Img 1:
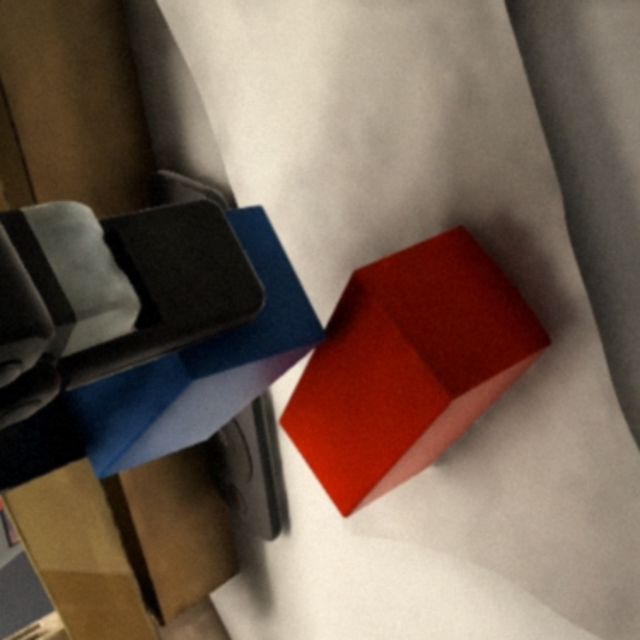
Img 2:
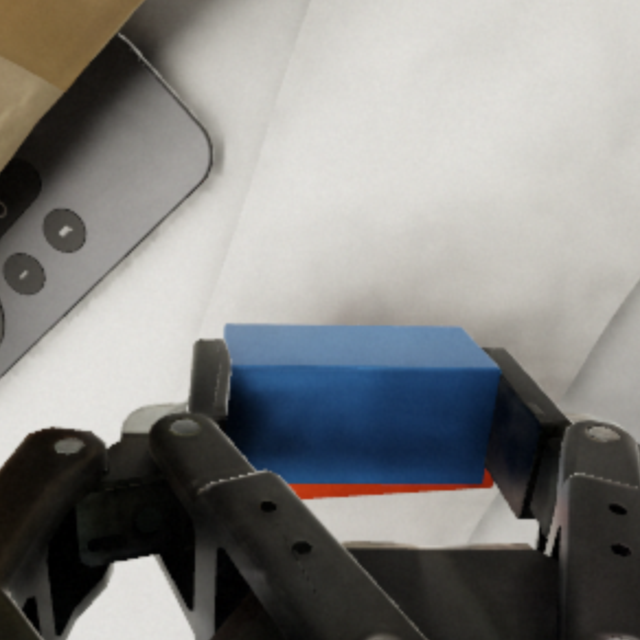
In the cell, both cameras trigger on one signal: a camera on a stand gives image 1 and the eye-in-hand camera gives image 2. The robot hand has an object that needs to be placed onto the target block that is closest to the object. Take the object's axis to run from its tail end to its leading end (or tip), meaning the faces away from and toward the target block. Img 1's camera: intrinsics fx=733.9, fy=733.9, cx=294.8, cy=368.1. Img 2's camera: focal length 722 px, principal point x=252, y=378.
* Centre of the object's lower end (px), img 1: x=231, y=337
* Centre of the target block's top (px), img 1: x=347, y=412
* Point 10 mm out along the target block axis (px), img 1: x=306, y=434
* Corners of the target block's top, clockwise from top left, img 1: x=351, y=267, x=455, y=400, x=343, y=522, x=275, y=421
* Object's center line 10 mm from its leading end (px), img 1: x=191, y=348
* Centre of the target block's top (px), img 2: x=381, y=454
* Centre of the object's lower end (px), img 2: x=339, y=377
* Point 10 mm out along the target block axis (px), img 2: x=382, y=475
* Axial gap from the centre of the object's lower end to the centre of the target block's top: 7.5 mm
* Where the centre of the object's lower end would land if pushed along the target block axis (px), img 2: x=340, y=364
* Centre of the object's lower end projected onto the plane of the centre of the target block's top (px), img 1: x=261, y=324

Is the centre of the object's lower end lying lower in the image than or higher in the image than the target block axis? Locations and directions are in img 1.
Higher

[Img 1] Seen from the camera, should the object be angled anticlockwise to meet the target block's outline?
Yes

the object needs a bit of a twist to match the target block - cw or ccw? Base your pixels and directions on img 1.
ccw

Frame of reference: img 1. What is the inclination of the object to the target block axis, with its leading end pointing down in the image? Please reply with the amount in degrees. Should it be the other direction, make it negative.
6

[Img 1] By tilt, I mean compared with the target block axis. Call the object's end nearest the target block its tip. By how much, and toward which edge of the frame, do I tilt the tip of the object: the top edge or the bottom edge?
6° toward the top edge

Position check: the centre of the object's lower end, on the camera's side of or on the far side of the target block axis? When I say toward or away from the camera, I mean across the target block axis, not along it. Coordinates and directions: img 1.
Far side

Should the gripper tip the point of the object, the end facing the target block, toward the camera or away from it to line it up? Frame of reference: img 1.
Toward the camera

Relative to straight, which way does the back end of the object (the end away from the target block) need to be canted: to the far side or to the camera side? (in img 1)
Far side

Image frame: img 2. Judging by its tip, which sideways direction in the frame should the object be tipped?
Right

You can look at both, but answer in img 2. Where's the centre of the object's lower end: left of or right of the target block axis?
Left

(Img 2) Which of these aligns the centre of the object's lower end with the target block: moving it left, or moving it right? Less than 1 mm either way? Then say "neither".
Right
